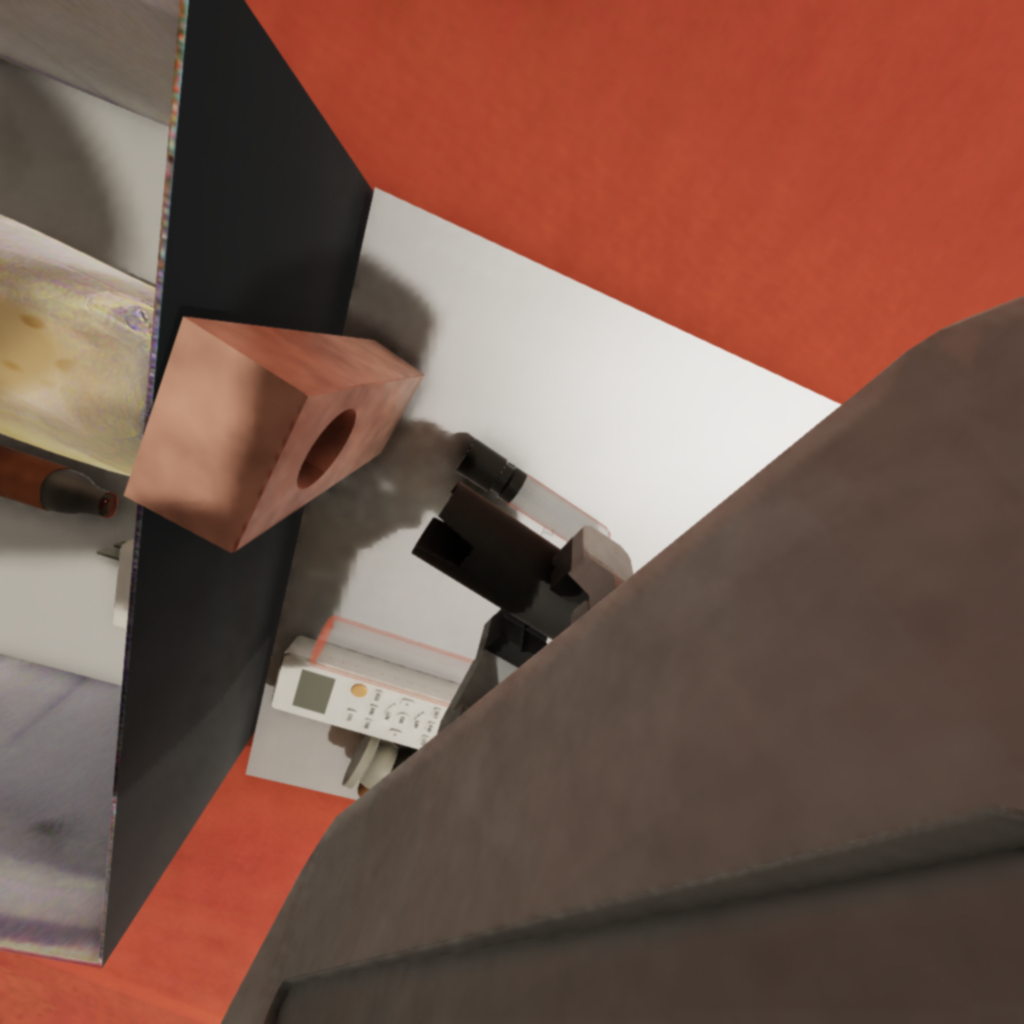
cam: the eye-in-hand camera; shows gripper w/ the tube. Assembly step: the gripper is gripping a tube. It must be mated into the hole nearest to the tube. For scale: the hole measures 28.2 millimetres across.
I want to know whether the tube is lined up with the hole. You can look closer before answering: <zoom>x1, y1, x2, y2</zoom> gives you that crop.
<zoom>130, 200, 620, 690</zoom>
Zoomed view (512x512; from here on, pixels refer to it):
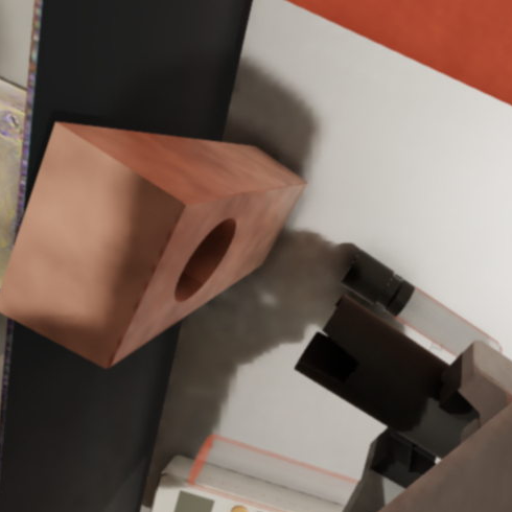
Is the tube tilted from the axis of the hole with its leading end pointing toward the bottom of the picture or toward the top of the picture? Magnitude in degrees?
1 degree up
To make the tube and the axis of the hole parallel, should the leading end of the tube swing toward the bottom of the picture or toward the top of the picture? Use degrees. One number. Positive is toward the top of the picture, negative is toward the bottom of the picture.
-1
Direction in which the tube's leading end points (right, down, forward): [-0.81, -0.55, -0.19]
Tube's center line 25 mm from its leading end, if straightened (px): (390, 374)
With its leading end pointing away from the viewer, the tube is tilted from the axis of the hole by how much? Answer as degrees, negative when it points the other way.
-1
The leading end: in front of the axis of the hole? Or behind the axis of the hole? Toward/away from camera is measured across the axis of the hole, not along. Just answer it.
In front
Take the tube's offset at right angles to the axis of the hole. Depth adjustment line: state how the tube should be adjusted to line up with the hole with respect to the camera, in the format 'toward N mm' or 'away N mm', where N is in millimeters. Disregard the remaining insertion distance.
away 4 mm
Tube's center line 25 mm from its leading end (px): (389, 376)
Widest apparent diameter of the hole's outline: 100 px
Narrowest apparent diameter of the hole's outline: 28 px
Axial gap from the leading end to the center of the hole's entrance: 37 mm
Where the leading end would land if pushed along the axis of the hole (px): (202, 259)
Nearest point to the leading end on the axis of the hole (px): (319, 329)
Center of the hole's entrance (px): (207, 260)
